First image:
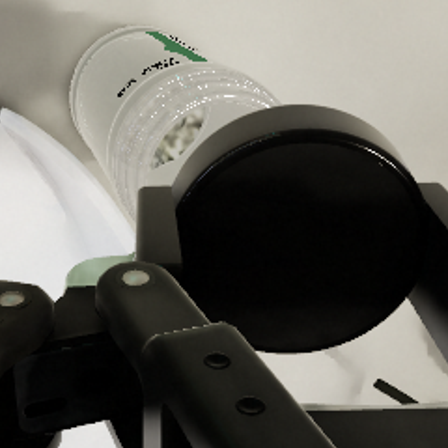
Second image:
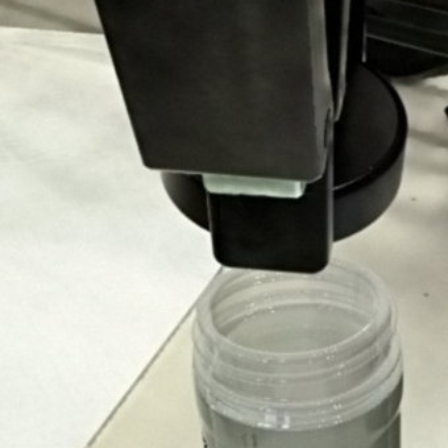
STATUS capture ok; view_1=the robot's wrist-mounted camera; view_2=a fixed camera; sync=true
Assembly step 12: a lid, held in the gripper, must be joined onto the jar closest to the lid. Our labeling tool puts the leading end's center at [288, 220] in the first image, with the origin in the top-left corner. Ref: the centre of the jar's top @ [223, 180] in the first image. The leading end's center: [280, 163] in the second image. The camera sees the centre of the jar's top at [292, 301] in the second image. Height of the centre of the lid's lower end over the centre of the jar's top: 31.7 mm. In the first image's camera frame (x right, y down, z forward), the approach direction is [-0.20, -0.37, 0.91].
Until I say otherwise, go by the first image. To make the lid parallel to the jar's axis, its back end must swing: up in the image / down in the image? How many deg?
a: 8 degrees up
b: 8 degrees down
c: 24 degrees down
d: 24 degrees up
a
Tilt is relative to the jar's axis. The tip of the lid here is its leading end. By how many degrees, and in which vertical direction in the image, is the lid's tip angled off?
8° up
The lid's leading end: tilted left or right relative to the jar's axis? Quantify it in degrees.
right, 13 degrees
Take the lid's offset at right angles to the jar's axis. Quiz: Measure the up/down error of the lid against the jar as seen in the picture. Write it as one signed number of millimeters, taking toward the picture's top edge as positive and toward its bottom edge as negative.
+1.2 mm
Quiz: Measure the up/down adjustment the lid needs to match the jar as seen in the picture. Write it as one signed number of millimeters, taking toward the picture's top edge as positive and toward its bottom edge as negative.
-1.2 mm
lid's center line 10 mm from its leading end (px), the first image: [295, 245]
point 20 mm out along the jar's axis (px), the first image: [251, 207]
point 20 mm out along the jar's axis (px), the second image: [286, 221]
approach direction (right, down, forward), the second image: [0.08, 0.81, 0.58]
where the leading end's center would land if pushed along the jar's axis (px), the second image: [290, 291]
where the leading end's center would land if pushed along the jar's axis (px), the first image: [238, 174]
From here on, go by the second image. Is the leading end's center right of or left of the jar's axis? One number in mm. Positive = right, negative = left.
-0.4
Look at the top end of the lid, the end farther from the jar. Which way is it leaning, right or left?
Right
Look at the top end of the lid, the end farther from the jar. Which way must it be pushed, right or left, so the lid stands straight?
Left
